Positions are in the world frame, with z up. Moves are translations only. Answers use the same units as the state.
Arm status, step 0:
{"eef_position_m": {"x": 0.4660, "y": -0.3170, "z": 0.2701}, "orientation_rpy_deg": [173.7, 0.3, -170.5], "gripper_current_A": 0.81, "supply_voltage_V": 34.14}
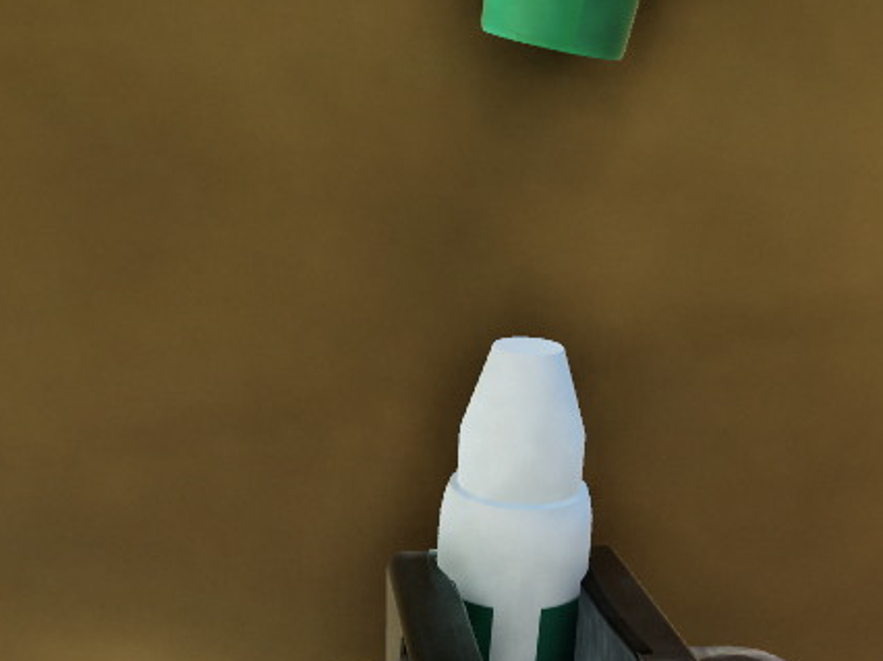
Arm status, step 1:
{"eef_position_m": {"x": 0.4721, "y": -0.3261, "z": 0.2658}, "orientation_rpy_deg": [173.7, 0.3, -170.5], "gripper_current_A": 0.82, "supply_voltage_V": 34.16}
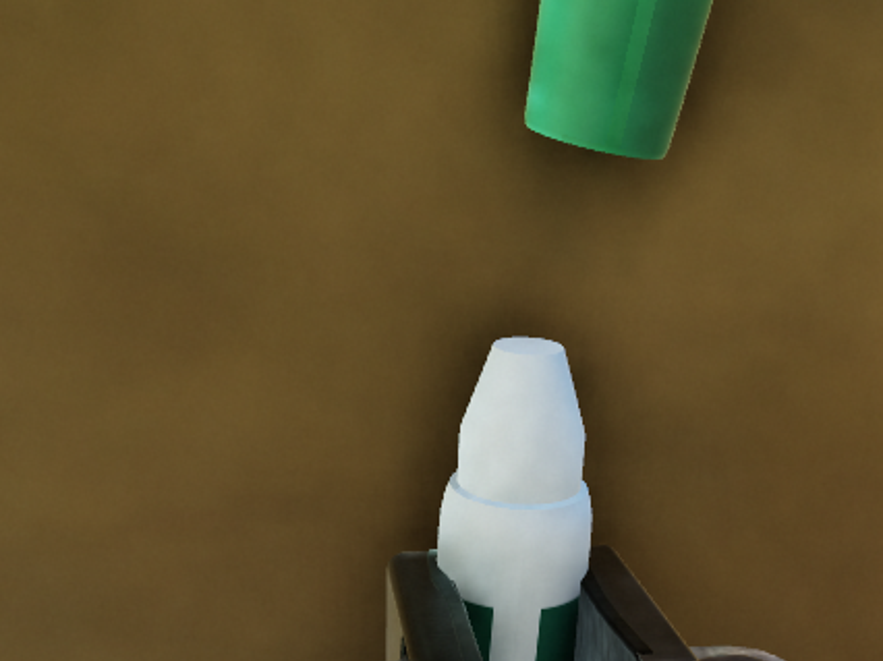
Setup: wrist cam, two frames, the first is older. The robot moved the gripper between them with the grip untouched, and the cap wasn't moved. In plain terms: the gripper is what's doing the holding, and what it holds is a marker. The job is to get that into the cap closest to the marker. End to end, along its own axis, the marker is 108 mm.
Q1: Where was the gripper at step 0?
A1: {"x": 0.4660, "y": -0.3170, "z": 0.2701}
